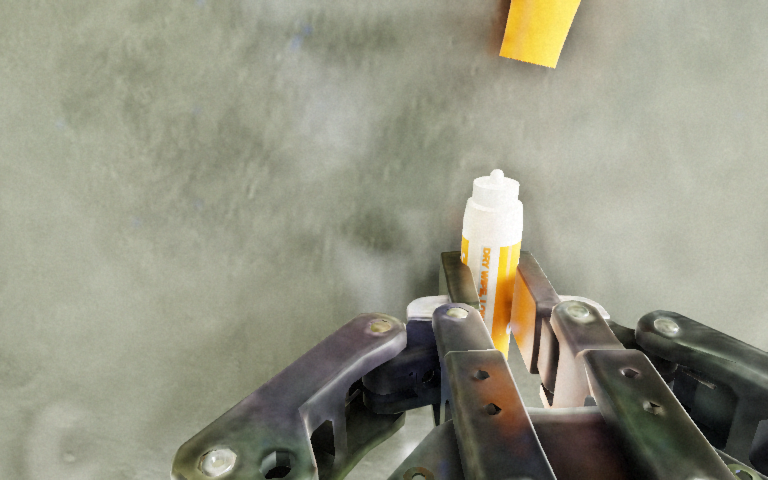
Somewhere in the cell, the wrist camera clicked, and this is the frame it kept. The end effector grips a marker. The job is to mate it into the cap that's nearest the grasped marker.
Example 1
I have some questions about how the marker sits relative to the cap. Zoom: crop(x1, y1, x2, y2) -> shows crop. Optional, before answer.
crop(330, 20, 630, 320)
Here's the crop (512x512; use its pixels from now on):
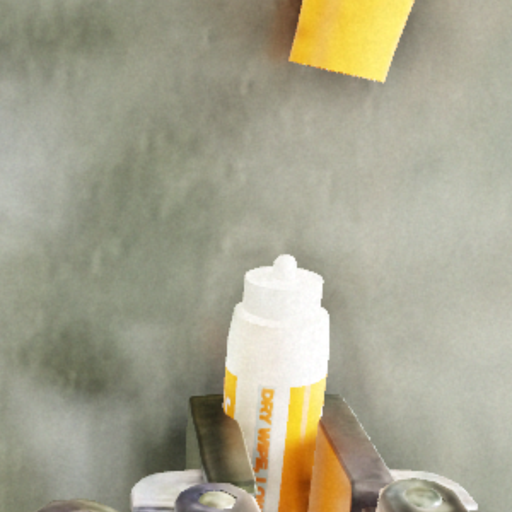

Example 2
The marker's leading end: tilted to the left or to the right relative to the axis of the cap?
left

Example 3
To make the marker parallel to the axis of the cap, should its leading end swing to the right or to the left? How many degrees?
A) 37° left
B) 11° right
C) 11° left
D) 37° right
B

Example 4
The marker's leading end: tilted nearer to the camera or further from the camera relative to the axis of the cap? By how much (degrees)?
6° nearer

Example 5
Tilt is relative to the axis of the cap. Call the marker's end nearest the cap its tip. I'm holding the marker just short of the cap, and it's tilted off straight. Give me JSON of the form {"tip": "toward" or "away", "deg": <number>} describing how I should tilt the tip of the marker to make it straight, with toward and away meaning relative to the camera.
{"tip": "away", "deg": 6}
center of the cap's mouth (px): [336, 71]
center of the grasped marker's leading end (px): [285, 255]
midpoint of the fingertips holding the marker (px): [259, 440]
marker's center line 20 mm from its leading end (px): [275, 366]
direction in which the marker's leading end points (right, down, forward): [0.00, -0.91, -0.41]
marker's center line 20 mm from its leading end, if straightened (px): [252, 366]
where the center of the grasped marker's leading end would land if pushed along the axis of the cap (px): [340, 72]
